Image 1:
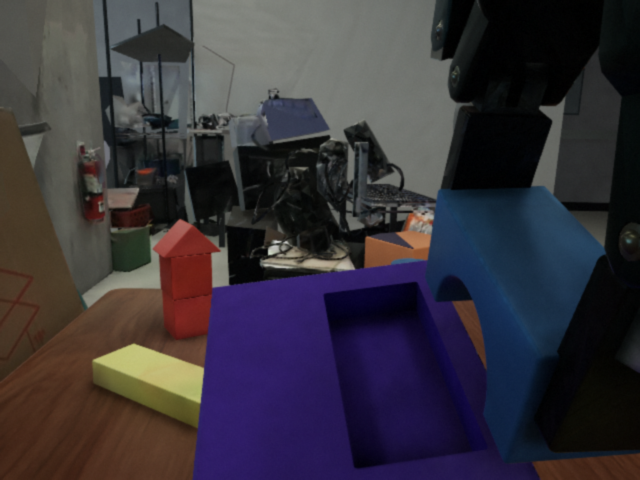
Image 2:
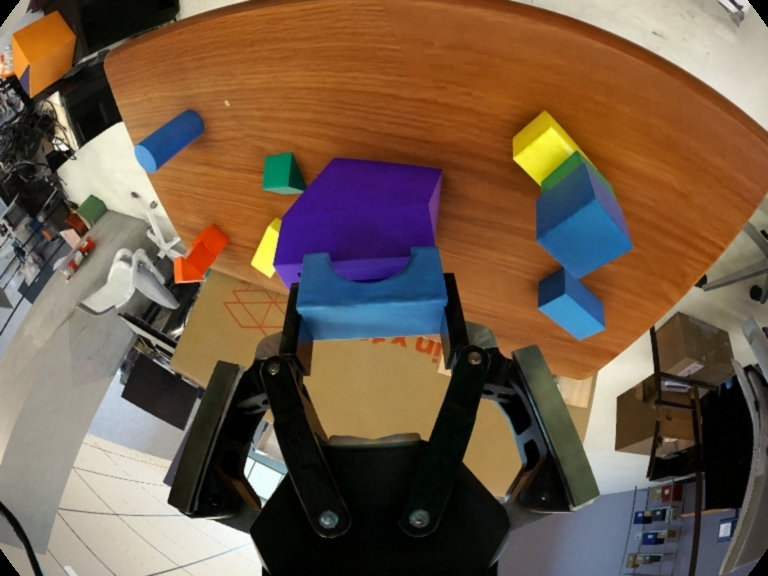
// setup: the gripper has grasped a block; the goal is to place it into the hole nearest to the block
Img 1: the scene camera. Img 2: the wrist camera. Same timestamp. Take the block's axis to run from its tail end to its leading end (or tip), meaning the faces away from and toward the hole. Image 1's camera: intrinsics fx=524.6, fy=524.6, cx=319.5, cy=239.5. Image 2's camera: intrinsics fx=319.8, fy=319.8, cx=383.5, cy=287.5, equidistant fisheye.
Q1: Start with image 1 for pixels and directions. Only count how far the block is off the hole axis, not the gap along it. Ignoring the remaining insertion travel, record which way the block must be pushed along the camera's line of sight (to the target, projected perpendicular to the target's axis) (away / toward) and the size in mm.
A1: Away, 1 mm
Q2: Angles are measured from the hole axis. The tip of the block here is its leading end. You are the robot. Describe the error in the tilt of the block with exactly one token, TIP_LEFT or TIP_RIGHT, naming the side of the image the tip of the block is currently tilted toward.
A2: TIP_LEFT
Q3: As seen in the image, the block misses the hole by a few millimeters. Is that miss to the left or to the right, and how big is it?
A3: To the right, 30 mm
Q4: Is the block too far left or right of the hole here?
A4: right
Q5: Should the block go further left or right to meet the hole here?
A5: left
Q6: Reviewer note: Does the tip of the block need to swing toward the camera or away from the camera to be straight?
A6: The tip needs to swing 2° away from the camera.
